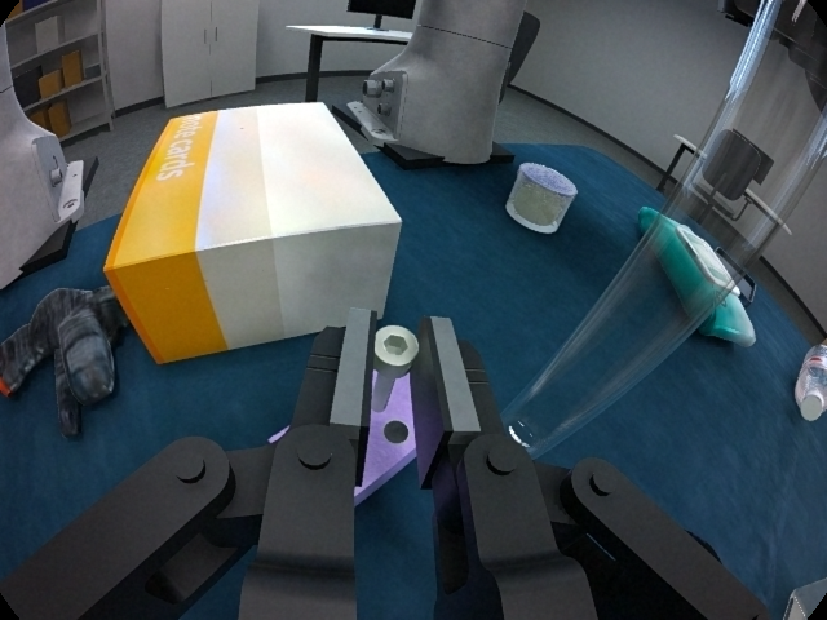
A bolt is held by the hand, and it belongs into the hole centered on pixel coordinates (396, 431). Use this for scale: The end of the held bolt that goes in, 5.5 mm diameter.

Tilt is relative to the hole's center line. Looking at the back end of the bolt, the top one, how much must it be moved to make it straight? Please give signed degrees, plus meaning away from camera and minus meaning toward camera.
+4°
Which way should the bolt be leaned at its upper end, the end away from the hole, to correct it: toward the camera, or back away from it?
Back away from it
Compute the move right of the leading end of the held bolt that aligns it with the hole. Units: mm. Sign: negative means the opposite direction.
9.2
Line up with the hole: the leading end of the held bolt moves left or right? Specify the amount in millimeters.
9.2 mm right
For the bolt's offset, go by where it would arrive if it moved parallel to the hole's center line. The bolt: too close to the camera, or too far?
Too far
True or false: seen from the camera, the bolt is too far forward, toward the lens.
False
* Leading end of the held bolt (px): (378, 405)
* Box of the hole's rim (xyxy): [383, 420, 408, 443]
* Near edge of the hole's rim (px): (392, 442)
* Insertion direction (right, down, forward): [-0.19, 0.65, 0.73]
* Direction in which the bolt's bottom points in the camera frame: [-0.19, 0.60, 0.78]
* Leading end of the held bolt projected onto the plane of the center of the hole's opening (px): (374, 420)
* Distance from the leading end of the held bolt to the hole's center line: 9.4 mm
